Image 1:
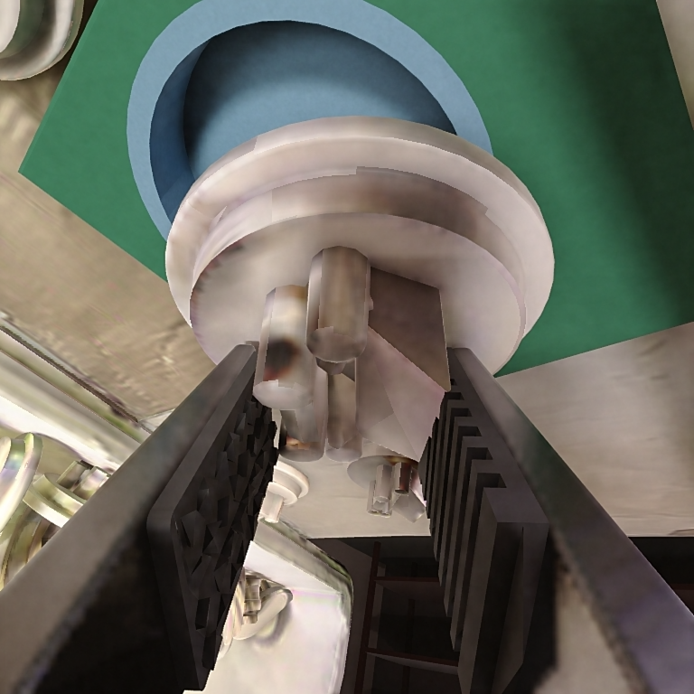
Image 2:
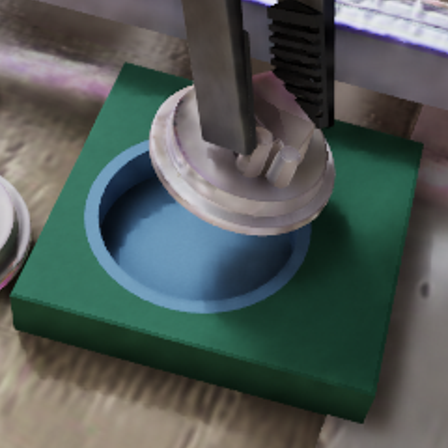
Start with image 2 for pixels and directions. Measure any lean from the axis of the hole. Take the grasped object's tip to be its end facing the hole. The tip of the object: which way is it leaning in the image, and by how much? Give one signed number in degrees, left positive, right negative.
10°

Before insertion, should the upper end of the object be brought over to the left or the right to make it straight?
left

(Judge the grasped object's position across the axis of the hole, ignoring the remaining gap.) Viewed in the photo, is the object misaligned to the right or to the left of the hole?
Right

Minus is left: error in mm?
12 mm

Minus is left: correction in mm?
-12 mm

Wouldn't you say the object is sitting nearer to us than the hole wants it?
No
